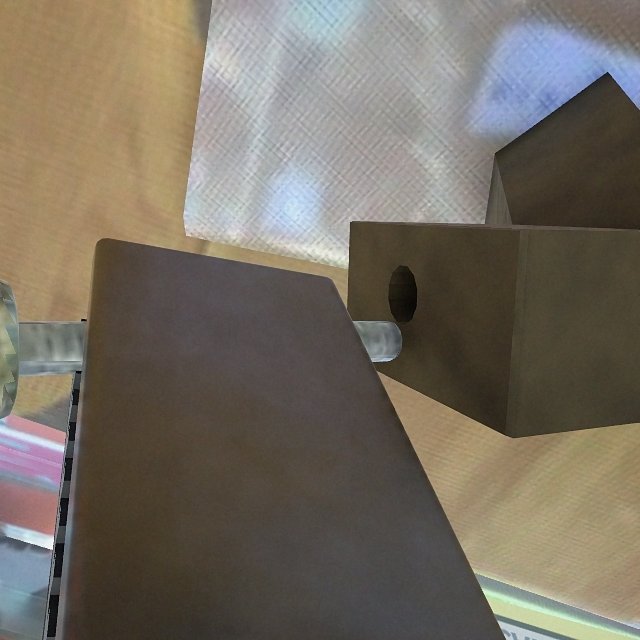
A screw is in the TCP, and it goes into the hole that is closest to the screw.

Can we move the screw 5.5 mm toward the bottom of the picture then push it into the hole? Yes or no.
No. That move goes the wrong way. Tilt the screw's rear end 9.8° further from the camera, pivoting on its leading end. Shift the screw 5.5 mm toward the top of the picture. Then slide it straight in.
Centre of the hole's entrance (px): (402, 294)
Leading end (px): (391, 340)
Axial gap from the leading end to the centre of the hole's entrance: 1.8 mm
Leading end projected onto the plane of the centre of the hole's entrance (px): (405, 340)
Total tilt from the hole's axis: 10.0°
